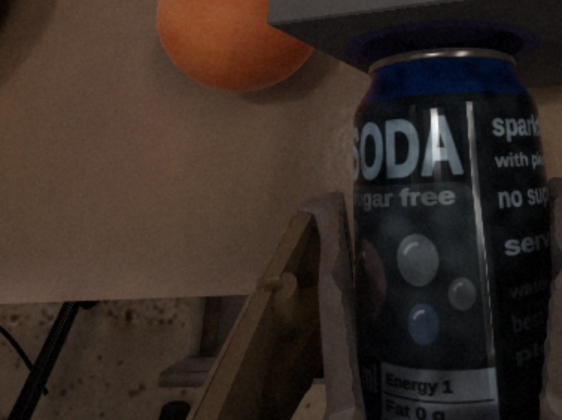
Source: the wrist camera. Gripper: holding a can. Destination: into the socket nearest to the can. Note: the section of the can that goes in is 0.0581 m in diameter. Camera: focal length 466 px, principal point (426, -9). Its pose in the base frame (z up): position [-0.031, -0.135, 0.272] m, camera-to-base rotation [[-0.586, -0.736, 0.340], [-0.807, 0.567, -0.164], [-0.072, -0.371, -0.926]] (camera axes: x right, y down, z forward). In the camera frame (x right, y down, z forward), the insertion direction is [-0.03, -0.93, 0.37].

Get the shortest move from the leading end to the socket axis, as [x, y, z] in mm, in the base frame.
[-0.3, -0.4, 5.2]
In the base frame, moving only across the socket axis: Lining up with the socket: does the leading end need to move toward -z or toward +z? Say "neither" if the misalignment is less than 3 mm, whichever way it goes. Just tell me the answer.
+z
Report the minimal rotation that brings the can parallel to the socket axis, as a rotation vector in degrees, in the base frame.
[0, 1, -1]
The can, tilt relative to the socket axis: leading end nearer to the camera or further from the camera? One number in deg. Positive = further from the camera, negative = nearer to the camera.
-1
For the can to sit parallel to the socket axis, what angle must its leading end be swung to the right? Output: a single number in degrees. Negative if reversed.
1
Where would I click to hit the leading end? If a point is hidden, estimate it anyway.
(441, 65)
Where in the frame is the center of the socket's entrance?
(442, 50)
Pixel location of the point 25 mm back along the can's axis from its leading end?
(446, 134)
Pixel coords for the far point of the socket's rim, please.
(442, 68)
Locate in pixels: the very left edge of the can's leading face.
(369, 69)
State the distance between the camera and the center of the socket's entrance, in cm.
17.4 cm
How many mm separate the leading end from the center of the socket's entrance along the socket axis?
4 mm
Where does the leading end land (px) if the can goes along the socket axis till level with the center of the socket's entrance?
(441, 53)
